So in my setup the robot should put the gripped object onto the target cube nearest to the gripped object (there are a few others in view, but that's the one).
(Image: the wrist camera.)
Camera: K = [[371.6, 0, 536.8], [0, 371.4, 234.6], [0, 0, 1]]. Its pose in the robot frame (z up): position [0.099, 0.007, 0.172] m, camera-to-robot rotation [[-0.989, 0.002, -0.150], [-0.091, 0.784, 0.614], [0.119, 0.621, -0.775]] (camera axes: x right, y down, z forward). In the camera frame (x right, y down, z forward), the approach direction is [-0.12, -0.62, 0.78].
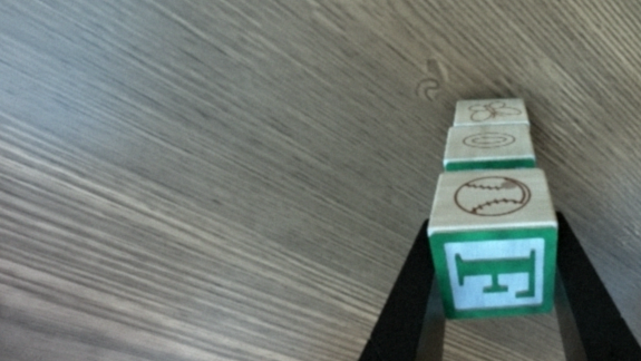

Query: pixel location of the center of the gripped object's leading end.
(495, 211)
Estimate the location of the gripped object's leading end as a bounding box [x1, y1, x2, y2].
[440, 167, 543, 250]
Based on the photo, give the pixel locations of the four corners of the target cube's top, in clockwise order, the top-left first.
(443, 163), (535, 158), (535, 229), (455, 234)
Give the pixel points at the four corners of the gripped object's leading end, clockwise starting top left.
(440, 170), (543, 167), (541, 245), (453, 250)
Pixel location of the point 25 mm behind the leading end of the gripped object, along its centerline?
(496, 265)
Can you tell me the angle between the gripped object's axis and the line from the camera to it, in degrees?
33°
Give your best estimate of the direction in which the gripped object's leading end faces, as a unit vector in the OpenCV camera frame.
[-0.10, -0.60, 0.79]
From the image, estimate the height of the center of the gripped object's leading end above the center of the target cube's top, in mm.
13 mm
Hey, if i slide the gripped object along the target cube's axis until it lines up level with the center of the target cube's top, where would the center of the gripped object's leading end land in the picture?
(494, 189)
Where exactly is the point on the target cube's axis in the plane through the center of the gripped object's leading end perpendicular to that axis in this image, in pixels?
(494, 221)
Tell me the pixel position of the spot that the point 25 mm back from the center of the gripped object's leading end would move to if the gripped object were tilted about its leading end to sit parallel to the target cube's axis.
(498, 266)
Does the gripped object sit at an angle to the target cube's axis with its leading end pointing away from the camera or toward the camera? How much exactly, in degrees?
away, 1°
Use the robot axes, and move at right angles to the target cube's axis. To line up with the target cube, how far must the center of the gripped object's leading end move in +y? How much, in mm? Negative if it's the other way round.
4
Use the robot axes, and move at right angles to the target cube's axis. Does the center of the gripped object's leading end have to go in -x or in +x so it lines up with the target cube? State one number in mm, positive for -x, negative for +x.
0
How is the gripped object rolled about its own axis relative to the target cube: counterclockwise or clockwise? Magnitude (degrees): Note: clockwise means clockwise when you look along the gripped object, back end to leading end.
clockwise, 1°
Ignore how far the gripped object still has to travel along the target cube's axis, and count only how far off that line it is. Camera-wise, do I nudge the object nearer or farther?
farther
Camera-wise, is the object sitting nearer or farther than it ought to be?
nearer
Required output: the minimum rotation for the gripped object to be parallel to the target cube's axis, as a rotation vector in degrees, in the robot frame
[-1, -1, 0]
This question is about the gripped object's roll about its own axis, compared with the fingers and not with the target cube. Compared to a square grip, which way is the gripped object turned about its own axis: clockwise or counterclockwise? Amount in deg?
clockwise, 1°
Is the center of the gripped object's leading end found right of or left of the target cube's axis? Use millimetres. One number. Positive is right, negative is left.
0
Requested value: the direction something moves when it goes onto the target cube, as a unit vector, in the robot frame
[0.00, 0.00, -1.00]
